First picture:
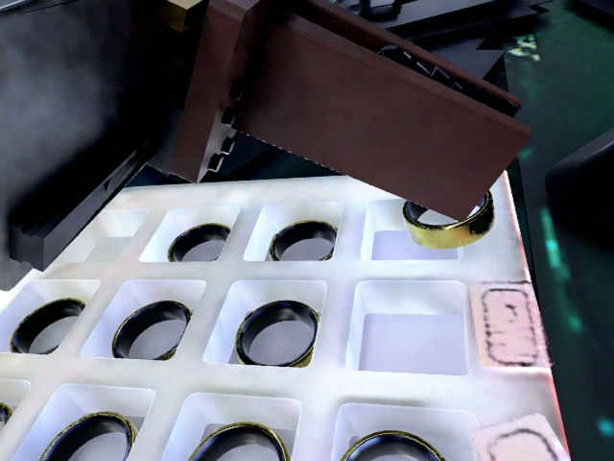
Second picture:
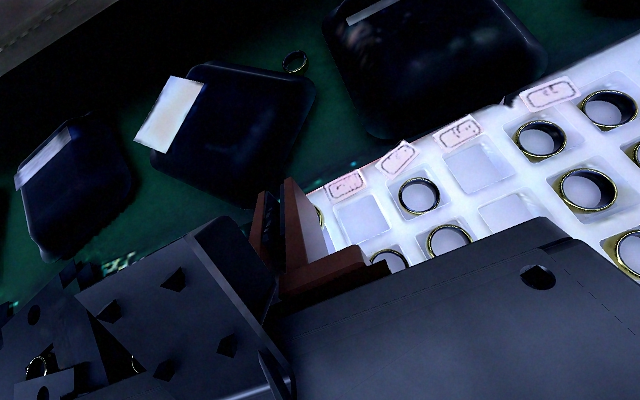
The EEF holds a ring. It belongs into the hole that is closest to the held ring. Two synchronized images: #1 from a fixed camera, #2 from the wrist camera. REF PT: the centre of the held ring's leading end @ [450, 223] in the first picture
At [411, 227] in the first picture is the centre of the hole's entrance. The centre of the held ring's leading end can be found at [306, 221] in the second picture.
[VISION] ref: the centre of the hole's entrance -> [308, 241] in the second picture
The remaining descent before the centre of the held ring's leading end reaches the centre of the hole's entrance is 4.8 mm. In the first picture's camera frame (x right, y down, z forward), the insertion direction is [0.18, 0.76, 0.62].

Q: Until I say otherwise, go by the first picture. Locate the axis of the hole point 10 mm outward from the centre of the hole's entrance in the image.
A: [409, 199]

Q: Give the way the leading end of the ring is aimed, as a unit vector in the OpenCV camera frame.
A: [0.32, 0.79, 0.53]

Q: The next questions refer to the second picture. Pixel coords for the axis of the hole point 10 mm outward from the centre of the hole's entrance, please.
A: [303, 239]

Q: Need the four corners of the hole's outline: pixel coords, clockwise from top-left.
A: [283, 230], [320, 212], [337, 252], [297, 270]

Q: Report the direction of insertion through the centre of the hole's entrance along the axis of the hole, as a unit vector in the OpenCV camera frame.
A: [0.27, 0.25, 0.93]

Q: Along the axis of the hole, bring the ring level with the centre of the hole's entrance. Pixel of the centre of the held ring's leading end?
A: [309, 222]

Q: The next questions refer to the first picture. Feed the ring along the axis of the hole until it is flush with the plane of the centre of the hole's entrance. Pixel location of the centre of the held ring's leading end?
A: [450, 236]

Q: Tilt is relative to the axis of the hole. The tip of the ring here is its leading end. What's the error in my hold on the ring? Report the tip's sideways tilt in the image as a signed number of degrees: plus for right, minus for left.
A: 9°

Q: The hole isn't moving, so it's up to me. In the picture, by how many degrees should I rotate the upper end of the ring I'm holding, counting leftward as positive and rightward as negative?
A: -9°

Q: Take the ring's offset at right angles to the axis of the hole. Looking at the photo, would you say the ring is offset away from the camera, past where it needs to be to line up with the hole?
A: No

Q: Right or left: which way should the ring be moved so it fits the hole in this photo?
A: left

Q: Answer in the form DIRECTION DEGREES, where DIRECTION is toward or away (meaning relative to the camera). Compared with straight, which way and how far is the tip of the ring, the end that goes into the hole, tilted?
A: toward 4

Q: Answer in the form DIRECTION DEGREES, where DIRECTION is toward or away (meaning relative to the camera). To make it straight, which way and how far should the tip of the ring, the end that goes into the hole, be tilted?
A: away 4

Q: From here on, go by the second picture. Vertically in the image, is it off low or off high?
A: High

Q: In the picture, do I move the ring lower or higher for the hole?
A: Move it lower in the picture.
